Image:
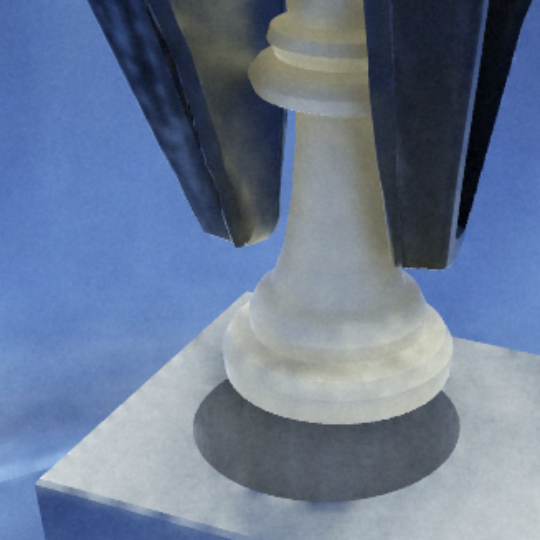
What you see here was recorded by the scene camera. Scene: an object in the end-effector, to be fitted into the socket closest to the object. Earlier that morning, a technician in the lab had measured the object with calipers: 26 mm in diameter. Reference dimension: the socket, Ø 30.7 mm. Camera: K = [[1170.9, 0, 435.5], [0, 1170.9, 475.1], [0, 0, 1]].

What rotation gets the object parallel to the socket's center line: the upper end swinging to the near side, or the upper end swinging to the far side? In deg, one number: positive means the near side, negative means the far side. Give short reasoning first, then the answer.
Leading end at (338, 365)
30 mm back along its center line: (338, 104)
If it were straight, that would be at (337, 106)
The difference has a component of 1.6 px to the far side
At about 3.37 px/mm, that's 1.6 / 3.37 = 0.5 mm
Its upper end leans asin(0.5 / 30) = 1° that way, so its leading end points to the near side
Answer: 1
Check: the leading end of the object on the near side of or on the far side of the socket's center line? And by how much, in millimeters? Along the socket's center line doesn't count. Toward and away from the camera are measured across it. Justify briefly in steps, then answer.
Leading end at (338, 365), socket at (327, 421)
Gap along the axis ≈ 5.7 mm
Pushed straight in, it lands at (338, 406)
Its miss has a component of 14.4 px to the far side
Scale that way ≈ 4.7 px/mm
Offset = 14.4 / 4.7 = 3.1 mm
Answer: Far side, 3.1 mm
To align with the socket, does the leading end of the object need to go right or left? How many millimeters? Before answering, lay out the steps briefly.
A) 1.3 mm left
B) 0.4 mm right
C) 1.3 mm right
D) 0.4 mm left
Leading end at (338, 365), socket at (327, 421)
Gap along the axis ≈ 5.7 mm
Pushed straight in, it lands at (338, 406)
Its miss has a component of 11.3 px right
Scale that way ≈ 8.59 px/mm
Offset = 11.3 / 8.59 = 1.3 mm
Answer: A
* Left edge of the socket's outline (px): (193, 421)
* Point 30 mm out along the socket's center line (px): (324, 172)
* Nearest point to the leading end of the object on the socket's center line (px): (327, 379)
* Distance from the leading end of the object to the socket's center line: 3.3 mm
